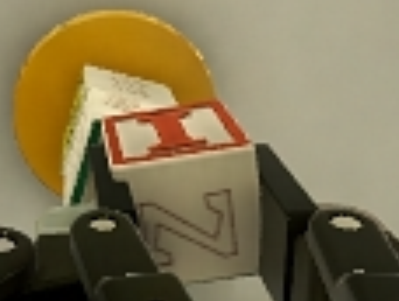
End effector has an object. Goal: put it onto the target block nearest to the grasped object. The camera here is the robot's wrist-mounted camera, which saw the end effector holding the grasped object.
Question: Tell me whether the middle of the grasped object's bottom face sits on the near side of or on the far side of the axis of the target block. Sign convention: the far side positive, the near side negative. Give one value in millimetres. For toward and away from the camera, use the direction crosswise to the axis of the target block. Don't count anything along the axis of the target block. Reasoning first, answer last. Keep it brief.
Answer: Leading end at [167, 163], target block at [133, 184]
Gap along the axis ≈ 3.5 mm
Pushed straight on, it lands at [165, 158]
Its miss has a component of 17.6 px to the near side
Scale that way ≈ 3.66 px/mm
Offset = 17.6 / 3.66 = 4.8 mm
=> -4.8

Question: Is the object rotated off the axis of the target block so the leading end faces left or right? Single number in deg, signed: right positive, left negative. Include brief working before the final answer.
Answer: Leading end at [167, 163]
30 mm back along its center line: [191, 221]
If it were straight, that would be at [186, 215]
The difference has a component of 3.0 px right
At about 4.79 px/mm, that's 3.0 / 4.79 = 0.6 mm
Its tail end leans asin(0.6 / 30) = 1° that way, so its leading end points left
=> -1

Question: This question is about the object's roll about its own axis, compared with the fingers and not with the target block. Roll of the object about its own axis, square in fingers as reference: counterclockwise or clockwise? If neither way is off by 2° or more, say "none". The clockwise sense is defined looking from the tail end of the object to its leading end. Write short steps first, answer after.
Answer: Across its leading end, its midline runs from [108, 172] to [227, 154]
Square in the fingers, that would run from [108, 163] to [227, 162]
So it's rolled about 9° counterclockwise
=> counterclockwise

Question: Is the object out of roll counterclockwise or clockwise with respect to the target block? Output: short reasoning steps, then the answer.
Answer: Across its leading end, its midline runs from [108, 172] to [227, 154]
Matched to the target block, that would run from [110, 149] to [224, 177]
So it's rolled about 24° counterclockwise
=> counterclockwise

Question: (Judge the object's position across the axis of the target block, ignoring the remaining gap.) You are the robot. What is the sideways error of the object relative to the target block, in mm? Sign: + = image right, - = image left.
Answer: +10.0 mm

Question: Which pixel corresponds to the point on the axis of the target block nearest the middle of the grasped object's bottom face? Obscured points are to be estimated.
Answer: [134, 190]
